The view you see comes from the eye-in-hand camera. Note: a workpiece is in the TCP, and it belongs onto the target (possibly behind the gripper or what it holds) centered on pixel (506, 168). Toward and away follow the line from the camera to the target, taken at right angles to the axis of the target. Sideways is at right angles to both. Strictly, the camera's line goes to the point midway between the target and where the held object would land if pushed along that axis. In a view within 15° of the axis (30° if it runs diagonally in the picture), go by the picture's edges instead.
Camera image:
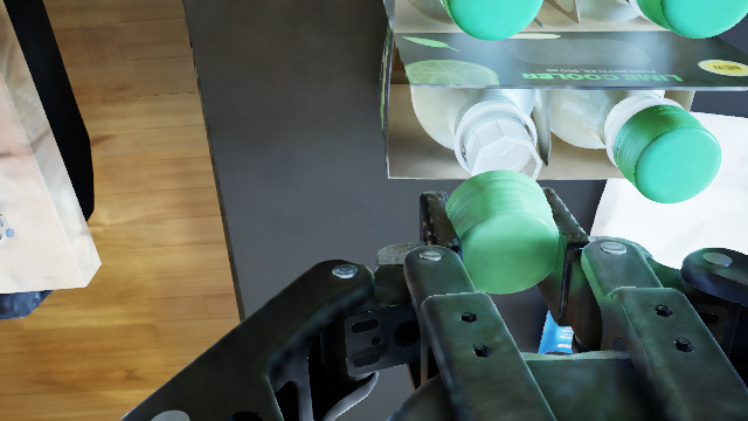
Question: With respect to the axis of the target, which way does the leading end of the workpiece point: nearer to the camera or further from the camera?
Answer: nearer
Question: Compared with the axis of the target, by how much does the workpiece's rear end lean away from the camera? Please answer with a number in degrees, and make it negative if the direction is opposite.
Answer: 6
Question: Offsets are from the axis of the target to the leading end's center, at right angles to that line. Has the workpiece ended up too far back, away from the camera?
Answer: No
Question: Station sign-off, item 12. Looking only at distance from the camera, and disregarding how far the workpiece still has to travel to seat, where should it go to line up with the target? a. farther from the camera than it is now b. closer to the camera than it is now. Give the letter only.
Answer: a
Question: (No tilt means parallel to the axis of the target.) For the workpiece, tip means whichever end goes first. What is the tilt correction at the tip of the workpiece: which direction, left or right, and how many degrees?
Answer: Left, 2°
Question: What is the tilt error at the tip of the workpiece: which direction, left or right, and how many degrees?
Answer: Right, 2°
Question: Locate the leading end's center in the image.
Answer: (494, 212)
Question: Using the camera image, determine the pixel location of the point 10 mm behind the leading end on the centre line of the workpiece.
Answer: (502, 237)
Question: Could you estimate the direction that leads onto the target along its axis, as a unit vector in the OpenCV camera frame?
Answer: [0.00, -0.49, 0.87]
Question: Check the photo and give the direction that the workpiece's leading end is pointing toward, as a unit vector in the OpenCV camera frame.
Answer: [-0.01, -0.58, 0.81]
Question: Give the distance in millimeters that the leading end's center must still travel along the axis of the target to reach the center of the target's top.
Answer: 28 mm
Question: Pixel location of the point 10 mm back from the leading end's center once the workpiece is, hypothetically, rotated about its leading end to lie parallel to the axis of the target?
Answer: (502, 233)
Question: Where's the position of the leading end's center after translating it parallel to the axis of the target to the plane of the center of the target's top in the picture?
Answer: (478, 165)
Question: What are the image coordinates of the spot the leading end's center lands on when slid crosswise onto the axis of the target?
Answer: (527, 215)
